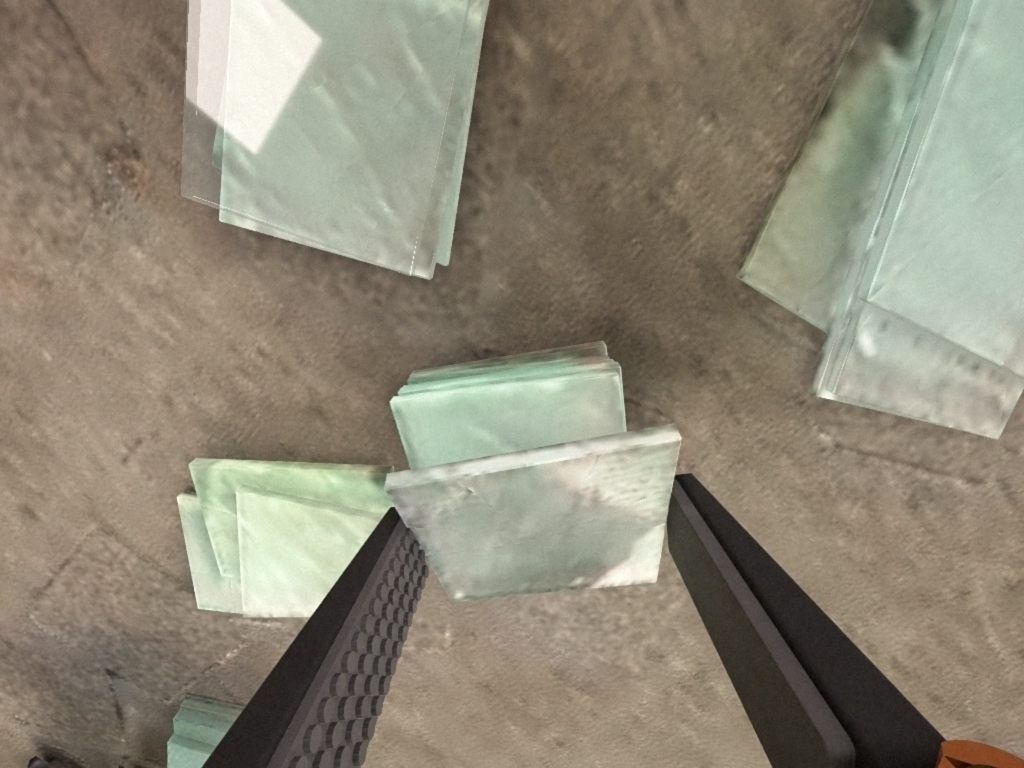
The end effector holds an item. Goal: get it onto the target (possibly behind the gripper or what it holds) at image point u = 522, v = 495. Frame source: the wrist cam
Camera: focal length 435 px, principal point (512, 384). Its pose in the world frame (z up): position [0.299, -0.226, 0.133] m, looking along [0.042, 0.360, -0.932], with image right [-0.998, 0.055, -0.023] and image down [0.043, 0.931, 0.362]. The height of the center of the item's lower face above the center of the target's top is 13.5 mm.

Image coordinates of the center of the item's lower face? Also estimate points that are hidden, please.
(540, 526)
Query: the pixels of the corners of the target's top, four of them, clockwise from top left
(388, 402), (620, 368), (637, 575), (444, 596)
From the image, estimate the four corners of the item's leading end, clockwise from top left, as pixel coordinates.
(378, 462), (675, 425), (654, 572), (452, 592)
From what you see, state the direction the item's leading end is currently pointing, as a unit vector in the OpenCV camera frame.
[-0.03, -0.66, 0.75]
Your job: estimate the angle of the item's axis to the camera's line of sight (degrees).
59.8°
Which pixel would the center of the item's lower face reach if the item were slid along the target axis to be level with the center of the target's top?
(538, 495)
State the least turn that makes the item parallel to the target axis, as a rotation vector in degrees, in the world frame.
[20, 2, 0]
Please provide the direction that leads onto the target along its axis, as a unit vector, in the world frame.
[0.00, 0.00, -1.00]
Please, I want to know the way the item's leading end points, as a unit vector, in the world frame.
[0.03, -0.35, -0.94]
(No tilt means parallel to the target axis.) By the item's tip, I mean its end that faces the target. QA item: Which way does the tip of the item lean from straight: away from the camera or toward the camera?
The tip leans 20.3° toward the camera.
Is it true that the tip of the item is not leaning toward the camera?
No
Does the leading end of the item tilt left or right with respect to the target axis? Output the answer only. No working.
left
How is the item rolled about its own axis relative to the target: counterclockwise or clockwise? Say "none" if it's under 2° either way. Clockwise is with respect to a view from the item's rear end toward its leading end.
none
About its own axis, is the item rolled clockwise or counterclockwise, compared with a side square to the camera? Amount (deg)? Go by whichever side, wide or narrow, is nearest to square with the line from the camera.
counterclockwise, 3.6°
